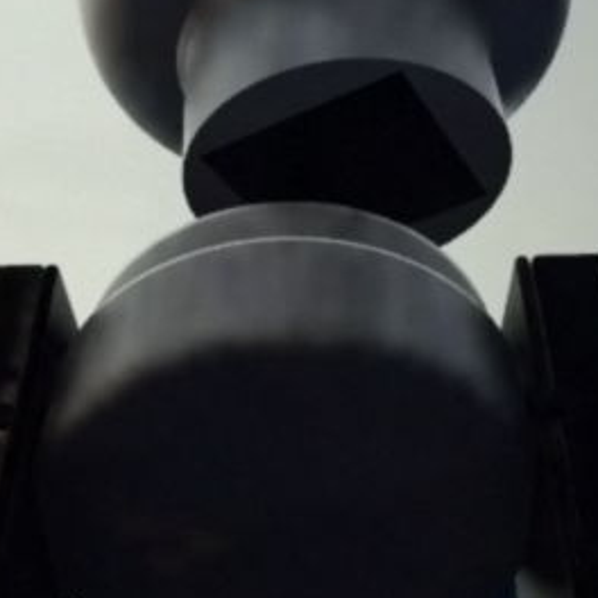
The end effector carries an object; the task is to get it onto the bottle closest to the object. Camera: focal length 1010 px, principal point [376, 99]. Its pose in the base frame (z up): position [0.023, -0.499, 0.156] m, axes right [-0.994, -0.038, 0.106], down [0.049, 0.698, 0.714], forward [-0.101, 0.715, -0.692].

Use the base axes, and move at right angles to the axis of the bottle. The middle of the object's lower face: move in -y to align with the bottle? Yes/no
yes
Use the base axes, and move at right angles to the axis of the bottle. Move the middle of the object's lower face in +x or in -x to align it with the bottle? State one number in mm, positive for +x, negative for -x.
-6.4
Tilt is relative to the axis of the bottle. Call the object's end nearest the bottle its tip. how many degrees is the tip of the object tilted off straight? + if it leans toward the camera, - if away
-15.5°
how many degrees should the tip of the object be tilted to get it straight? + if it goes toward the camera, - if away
+15.5°
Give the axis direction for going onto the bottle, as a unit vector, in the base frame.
[0.00, 0.00, -1.00]
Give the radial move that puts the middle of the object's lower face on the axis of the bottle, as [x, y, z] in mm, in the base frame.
[-6.4, -6.6, 0.0]
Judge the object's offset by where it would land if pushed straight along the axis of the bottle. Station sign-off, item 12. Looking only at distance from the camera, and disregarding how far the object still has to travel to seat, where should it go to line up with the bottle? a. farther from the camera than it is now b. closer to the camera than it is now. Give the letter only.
b
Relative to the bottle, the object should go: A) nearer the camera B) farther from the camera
A
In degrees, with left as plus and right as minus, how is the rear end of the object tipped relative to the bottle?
+2.5°
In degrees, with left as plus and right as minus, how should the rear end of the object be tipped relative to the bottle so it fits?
-2.5°
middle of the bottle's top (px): [349, 177]
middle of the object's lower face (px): [292, 365]
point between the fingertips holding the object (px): [292, 314]
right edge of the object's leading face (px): [493, 351]
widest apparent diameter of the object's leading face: 406 px
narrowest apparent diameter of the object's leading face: 295 px
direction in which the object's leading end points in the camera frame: [-0.06, -0.51, 0.86]
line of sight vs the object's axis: 45.1°
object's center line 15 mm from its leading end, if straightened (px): [302, 533]
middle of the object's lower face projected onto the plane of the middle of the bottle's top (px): [285, 223]
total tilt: 15.7°
